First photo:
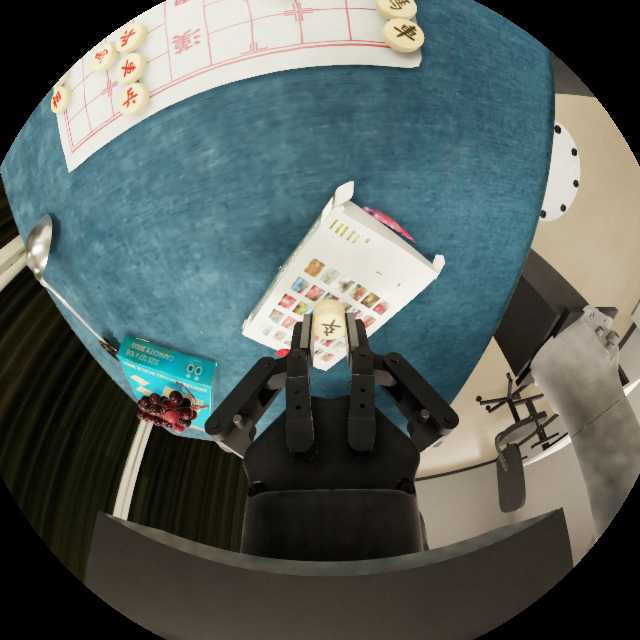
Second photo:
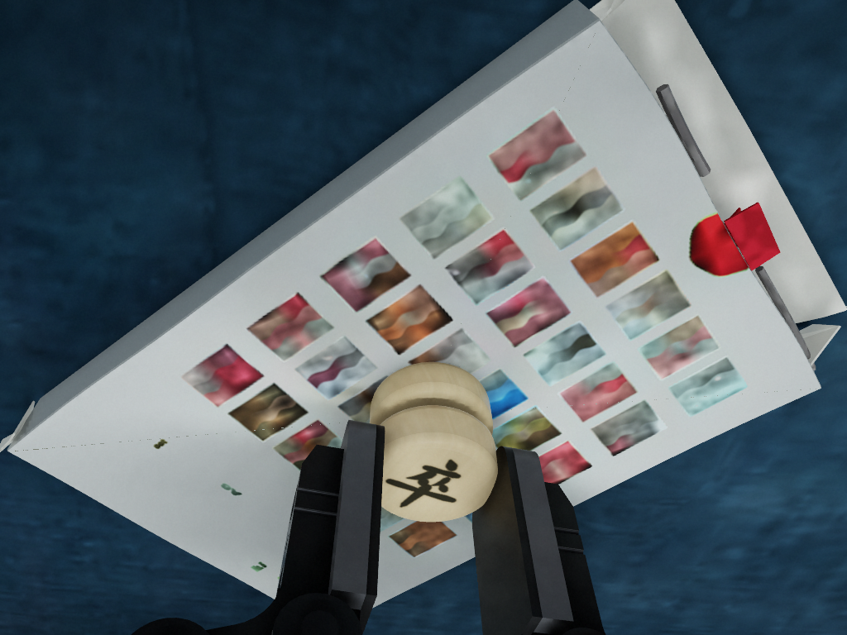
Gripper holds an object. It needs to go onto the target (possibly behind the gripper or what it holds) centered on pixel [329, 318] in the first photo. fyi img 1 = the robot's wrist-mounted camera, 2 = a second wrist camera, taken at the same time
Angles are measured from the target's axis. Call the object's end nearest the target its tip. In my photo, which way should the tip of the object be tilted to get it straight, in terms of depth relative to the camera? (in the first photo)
Toward the camera
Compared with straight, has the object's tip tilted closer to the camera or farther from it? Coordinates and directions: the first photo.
Farther from the camera.
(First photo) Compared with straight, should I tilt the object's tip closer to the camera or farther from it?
Closer to the camera.
